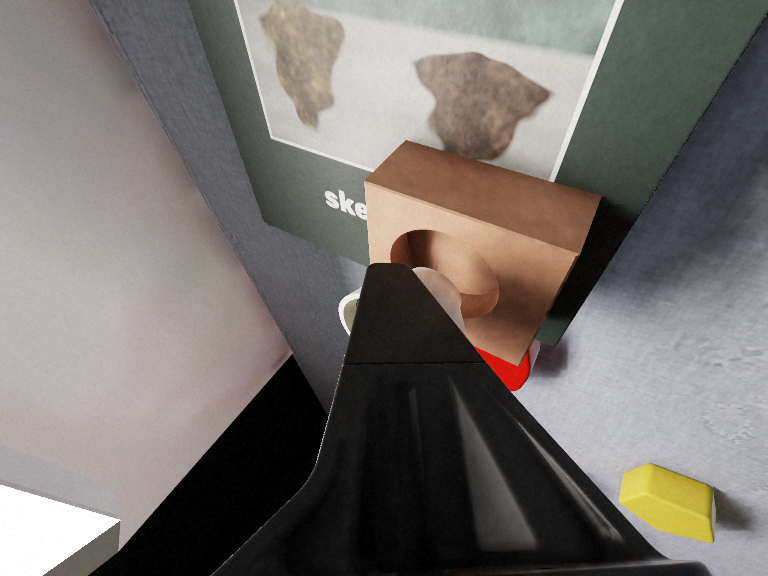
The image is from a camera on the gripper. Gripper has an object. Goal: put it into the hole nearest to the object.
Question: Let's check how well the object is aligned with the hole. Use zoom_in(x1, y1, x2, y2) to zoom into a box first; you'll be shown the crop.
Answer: zoom_in(330, 220, 520, 410)
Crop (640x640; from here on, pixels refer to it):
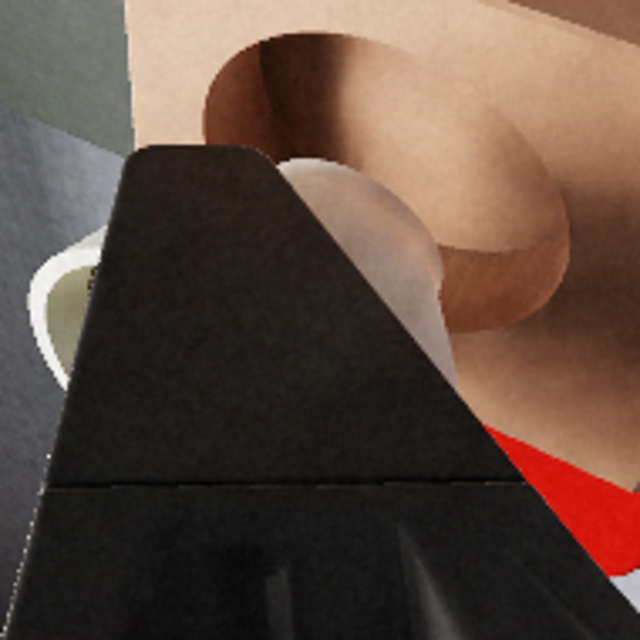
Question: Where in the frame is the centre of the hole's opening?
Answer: (374, 193)
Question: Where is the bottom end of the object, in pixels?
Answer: (347, 238)
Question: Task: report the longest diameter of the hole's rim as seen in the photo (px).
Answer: 402 px
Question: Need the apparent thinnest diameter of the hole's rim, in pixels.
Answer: 251 px
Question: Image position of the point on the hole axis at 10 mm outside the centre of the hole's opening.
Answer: (328, 264)
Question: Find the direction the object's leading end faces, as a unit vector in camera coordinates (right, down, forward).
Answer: [0.54, -0.67, 0.51]
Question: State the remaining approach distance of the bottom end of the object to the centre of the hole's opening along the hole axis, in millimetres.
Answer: 4.8 mm
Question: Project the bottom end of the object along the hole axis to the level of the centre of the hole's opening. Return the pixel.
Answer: (369, 205)
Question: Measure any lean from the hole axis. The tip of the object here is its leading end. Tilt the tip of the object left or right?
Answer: Left
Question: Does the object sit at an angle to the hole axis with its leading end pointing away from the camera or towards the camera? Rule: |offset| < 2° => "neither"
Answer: neither
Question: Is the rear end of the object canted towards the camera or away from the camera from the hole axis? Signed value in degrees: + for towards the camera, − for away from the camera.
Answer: -1
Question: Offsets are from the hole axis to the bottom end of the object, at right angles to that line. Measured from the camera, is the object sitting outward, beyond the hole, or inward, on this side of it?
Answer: Outward
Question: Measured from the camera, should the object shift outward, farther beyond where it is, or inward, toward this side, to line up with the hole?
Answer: Inward
